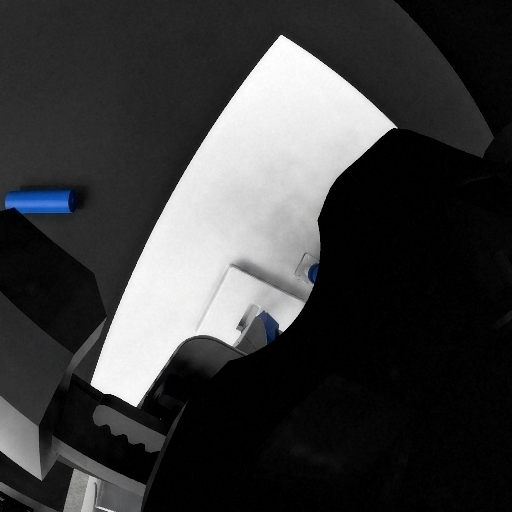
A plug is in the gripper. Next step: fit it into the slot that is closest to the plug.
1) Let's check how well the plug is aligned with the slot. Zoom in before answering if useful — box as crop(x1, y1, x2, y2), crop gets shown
crop(210, 260, 310, 360)
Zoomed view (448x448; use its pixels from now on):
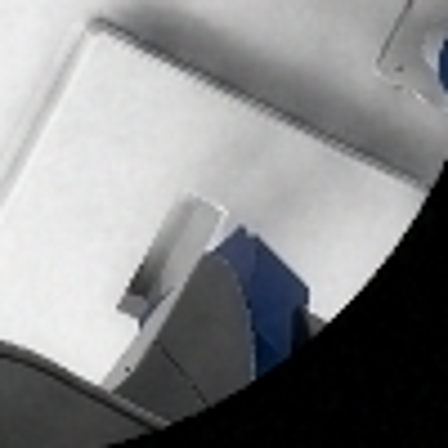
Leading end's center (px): [206, 288]
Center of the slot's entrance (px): [171, 260]
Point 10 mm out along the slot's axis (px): [190, 289]
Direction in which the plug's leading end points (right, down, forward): [-0.14, -0.12, 0.98]
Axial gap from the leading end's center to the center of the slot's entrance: 14.5 mm
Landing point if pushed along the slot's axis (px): [178, 247]
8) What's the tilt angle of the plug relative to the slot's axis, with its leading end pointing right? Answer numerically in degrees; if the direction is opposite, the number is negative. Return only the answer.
8
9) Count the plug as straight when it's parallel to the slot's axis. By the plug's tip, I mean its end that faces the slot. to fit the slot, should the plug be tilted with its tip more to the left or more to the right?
left
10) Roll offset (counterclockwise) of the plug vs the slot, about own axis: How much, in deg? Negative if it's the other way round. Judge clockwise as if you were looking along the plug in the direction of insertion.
-18
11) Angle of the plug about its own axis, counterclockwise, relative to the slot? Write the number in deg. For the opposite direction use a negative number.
-18
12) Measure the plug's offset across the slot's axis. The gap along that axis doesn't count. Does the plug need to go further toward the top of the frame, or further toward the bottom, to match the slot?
Further toward the bottom
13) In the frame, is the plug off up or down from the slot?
up
